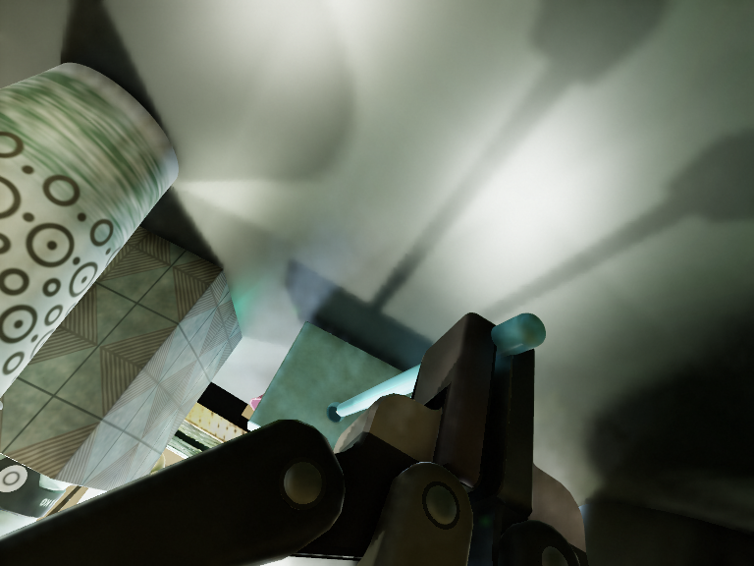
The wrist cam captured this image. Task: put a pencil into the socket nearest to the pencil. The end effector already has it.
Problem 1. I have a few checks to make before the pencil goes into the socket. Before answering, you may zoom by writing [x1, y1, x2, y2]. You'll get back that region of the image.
[300, 360, 400, 460]
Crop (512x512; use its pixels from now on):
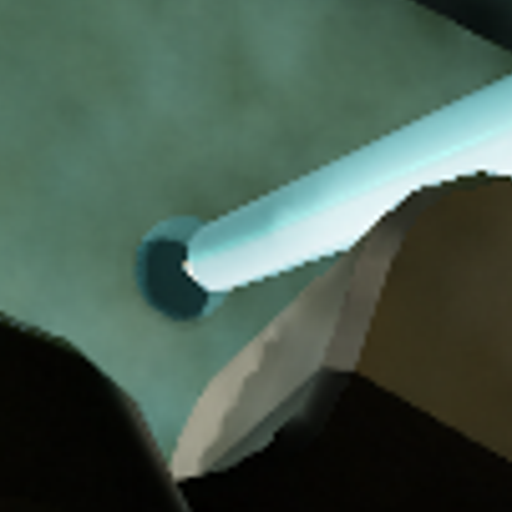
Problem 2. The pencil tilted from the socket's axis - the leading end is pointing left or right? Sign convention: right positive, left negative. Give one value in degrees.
-1
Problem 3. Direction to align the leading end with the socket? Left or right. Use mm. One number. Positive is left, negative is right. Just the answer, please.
0.5
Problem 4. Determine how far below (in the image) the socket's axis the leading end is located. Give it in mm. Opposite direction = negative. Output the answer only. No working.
0.2
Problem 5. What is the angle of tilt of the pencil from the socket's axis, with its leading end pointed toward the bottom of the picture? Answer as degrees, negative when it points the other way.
-4
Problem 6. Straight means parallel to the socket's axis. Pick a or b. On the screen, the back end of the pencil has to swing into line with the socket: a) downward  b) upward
b
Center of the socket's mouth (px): (184, 267)
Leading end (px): (190, 268)
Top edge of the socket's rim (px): (186, 216)
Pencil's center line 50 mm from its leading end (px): (311, 217)
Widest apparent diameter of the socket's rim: 104 px
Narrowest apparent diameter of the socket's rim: 99 px
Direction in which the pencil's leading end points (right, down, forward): [-0.30, 0.37, 0.88]
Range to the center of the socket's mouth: 24.6 cm
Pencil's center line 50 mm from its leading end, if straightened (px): (304, 173)
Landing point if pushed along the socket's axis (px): (188, 269)
